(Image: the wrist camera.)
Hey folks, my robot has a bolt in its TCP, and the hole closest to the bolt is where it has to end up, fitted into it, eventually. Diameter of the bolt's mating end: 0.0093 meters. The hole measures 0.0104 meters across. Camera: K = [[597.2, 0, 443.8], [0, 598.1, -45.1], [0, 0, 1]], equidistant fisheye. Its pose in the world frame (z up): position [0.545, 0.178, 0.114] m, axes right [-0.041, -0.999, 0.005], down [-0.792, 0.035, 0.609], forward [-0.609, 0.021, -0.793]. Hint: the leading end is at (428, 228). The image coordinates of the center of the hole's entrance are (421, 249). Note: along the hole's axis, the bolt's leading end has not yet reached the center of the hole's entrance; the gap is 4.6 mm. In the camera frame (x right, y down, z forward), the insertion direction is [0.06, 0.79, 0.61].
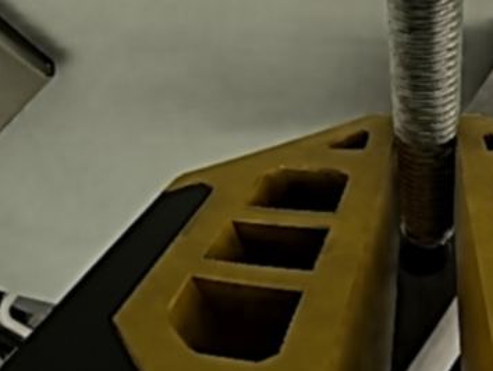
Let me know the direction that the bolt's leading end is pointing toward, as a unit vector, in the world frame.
[-0.99, 0.05, 0.14]
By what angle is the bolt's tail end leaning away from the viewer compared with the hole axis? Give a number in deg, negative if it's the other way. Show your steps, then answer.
If it were straight, the bolt would be seen about 27° from end-on
It's seen about 34° from end-on
Its tail end leans 34 - 27 = 7° away from the viewer, so its leading end points toward the viewer
=> 7
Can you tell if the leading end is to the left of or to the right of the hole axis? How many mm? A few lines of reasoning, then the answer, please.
Leading end at (428, 228), hole at (421, 249)
Gap along the axis ≈ 4.6 mm
Pushed straight in, it lands at (430, 239)
Its miss has a component of 10.2 px to the right
Scale that way ≈ 5.59 px/mm
Offset = 10.2 / 5.59 = 1.8 mm
=> 1.8 mm right
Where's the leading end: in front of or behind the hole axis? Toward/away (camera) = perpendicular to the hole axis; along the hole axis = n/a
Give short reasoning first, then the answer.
Leading end at (428, 228), hole at (421, 249)
Gap along the axis ≈ 4.6 mm
Pushed straight in, it lands at (430, 239)
Its miss has a component of 8.6 px away from the viewer
Scale that way ≈ 4.89 px/mm
Offset = 8.6 / 4.89 = 1.8 mm
=> behind
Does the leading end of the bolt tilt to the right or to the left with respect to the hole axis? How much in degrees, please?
5° left
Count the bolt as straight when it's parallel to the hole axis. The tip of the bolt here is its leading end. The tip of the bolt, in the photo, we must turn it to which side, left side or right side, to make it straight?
right
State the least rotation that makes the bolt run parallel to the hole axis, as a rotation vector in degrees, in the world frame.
[0, -8, 4]
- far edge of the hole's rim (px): (417, 225)
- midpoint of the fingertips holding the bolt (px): (427, 139)
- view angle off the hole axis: 25°
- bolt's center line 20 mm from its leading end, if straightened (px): (417, 169)
